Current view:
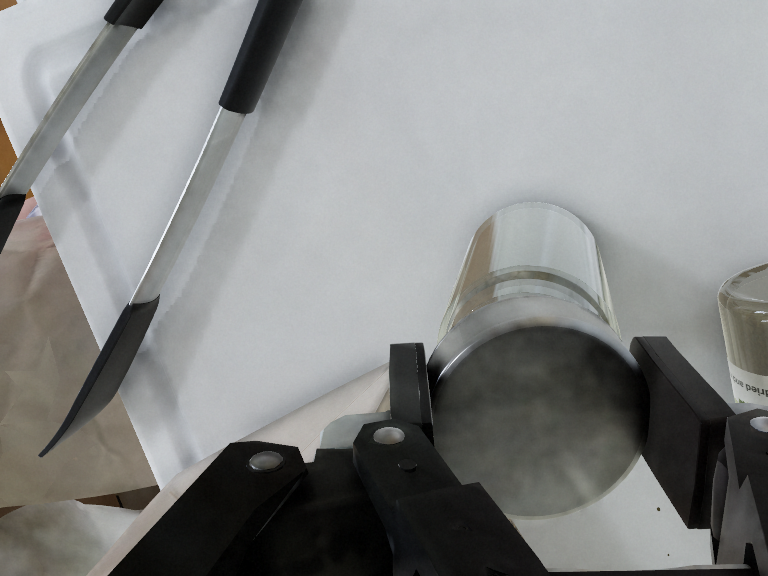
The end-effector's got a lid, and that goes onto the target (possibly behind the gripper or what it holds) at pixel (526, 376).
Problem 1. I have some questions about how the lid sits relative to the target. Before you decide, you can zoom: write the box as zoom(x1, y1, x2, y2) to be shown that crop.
zoom(370, 190, 740, 560)
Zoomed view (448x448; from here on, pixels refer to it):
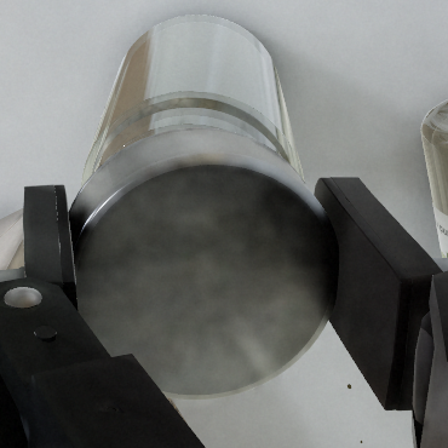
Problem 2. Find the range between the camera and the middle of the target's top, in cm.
18.1 cm
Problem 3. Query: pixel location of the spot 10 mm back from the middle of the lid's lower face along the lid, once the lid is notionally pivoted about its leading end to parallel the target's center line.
(188, 274)
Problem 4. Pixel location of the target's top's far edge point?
(184, 322)
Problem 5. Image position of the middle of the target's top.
(189, 226)
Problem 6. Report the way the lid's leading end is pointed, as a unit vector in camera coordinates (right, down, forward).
[-0.01, -0.32, 0.95]
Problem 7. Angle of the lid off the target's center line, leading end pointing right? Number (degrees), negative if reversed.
-11
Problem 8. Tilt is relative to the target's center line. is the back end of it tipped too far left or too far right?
right
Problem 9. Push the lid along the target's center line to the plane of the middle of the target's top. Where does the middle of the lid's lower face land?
(190, 227)
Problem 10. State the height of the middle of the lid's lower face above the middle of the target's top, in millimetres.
9.4 mm
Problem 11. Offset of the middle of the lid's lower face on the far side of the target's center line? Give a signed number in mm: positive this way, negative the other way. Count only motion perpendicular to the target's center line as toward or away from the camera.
0.2
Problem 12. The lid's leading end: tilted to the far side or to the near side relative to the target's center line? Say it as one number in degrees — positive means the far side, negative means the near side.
-1
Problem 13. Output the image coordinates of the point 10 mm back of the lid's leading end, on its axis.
(201, 276)
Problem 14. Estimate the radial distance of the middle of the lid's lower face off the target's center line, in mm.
0.4 mm
